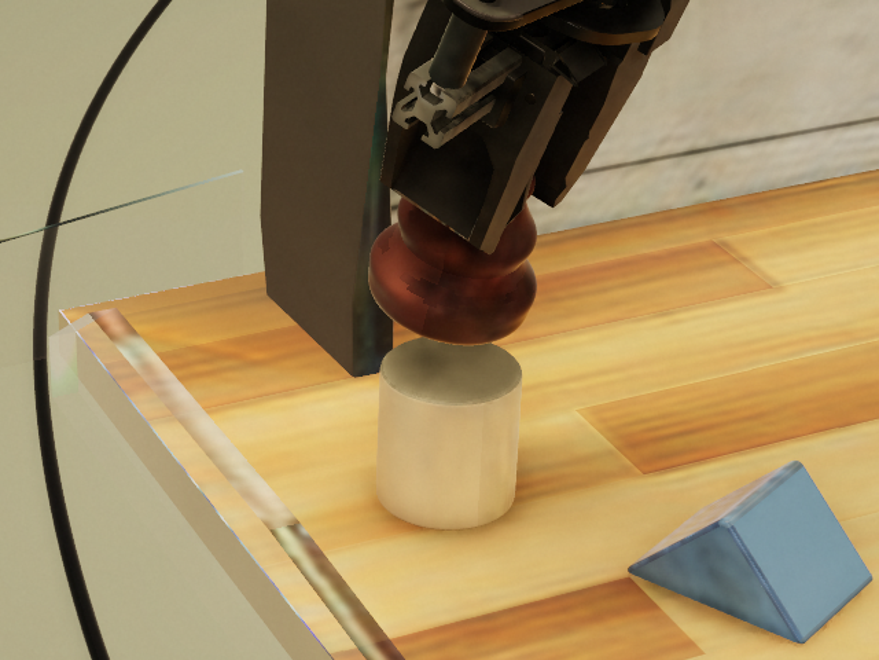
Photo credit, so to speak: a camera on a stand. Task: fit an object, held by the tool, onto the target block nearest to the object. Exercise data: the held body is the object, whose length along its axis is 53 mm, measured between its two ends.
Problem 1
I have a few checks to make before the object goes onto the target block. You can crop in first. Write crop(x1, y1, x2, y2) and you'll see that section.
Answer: crop(300, 110, 610, 420)
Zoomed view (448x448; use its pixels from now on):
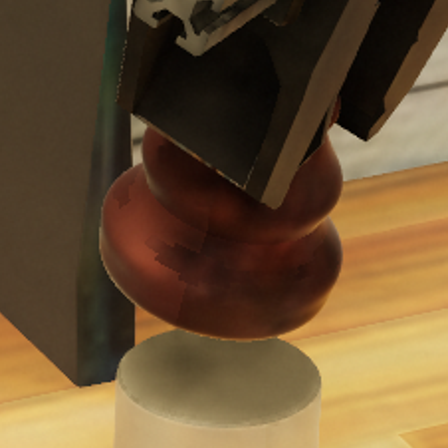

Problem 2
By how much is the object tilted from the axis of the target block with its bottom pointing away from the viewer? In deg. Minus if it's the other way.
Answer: 7

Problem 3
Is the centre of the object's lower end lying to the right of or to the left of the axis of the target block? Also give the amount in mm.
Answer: left, 2.0 mm

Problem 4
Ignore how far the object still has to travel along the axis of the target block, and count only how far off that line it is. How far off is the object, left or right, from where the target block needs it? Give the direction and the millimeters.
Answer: 2.0 mm left

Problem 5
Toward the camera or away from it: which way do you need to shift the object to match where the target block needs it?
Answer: Toward

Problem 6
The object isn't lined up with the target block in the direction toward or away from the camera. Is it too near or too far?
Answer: Too far

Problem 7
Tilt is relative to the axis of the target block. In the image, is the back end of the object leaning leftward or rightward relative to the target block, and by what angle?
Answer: Rightward, 11°

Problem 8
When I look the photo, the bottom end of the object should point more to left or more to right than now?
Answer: right
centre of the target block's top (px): [219, 372]
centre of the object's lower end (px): [209, 281]
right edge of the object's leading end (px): [315, 303]
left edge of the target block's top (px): [115, 367]
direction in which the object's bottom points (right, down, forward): [-0.23, 0.79, 0.57]
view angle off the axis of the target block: 61 degrees
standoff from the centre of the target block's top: 13.5 mm
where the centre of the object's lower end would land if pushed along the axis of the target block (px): [205, 367]
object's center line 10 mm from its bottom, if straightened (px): [212, 216]
